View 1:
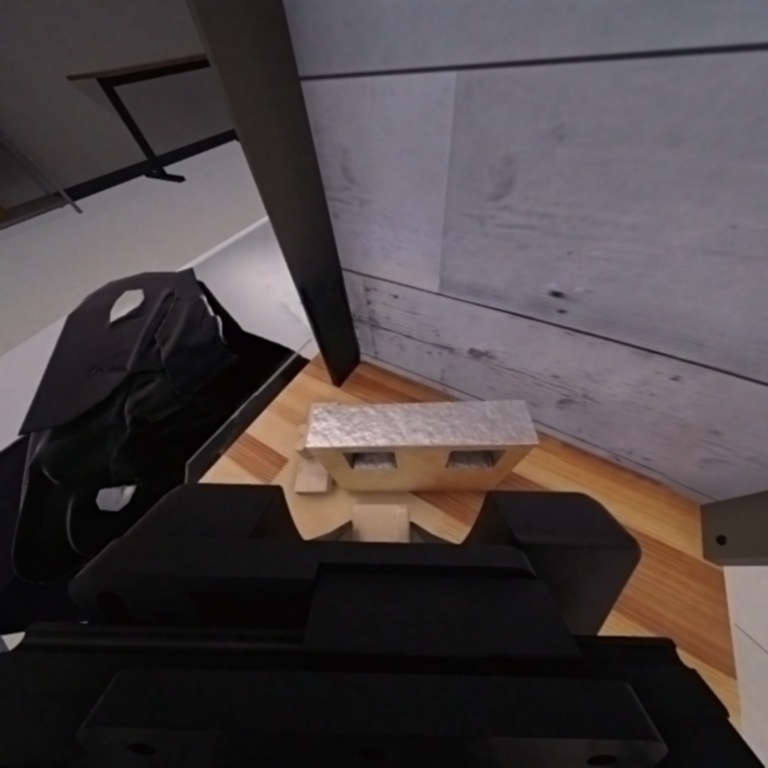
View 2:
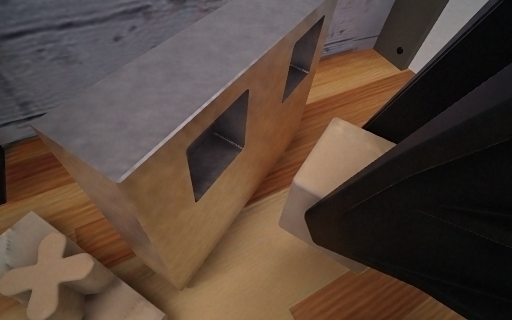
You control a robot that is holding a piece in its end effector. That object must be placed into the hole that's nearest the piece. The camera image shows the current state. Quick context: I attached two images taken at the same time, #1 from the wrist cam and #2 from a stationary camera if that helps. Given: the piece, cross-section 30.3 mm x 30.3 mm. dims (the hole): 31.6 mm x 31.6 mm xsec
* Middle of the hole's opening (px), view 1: x=371, y=461
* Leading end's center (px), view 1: x=383, y=508
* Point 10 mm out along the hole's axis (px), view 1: x=370, y=477
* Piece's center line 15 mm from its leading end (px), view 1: x=382, y=539
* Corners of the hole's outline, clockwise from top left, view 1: x=341, y=452, x=394, y=451, x=397, y=468, x=351, y=469
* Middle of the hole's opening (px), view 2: x=221, y=148
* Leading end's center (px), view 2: x=304, y=172
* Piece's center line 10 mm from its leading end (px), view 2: x=331, y=187
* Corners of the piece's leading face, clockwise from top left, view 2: x=335, y=113, x=312, y=168, x=275, y=226, x=291, y=178
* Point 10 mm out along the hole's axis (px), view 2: x=246, y=161
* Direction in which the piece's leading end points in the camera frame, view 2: [-0.85, -0.46, 0.26]
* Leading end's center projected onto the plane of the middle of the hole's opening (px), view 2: x=234, y=134
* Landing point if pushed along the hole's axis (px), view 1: x=383, y=461
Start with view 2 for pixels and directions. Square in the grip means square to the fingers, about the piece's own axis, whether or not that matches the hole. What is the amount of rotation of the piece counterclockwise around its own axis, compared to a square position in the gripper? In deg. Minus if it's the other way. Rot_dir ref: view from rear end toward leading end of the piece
5
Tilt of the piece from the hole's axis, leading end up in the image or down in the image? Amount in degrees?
0 deg
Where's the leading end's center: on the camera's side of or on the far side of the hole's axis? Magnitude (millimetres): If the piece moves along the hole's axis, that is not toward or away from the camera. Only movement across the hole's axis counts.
Far side, 5.1 mm
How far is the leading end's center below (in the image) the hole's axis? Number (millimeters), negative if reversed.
-6.2
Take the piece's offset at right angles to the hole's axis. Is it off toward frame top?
Yes
